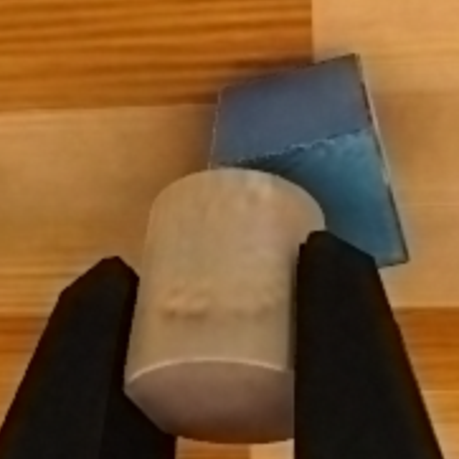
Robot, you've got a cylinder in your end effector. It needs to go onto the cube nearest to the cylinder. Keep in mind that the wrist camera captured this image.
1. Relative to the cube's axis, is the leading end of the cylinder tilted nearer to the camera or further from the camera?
Nearer

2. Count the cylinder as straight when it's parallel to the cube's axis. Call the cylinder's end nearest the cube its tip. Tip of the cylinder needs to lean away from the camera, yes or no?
Yes

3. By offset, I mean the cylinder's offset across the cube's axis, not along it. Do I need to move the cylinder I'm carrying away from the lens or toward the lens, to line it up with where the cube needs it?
I need to move it away from the lens.

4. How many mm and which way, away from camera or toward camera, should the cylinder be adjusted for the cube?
3.5 mm away from the camera.

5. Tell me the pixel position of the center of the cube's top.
(312, 218)

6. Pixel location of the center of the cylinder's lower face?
(237, 220)

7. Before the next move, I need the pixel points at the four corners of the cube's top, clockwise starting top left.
(204, 168), (376, 128), (413, 264), (257, 295)

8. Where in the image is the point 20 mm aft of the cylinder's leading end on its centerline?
(230, 334)

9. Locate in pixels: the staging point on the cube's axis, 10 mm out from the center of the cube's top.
(315, 258)

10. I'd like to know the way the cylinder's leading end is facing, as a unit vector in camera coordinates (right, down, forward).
[0.06, -0.68, 0.73]

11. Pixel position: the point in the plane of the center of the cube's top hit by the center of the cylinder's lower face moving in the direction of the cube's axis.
(238, 201)

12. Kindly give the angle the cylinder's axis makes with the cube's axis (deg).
15.1
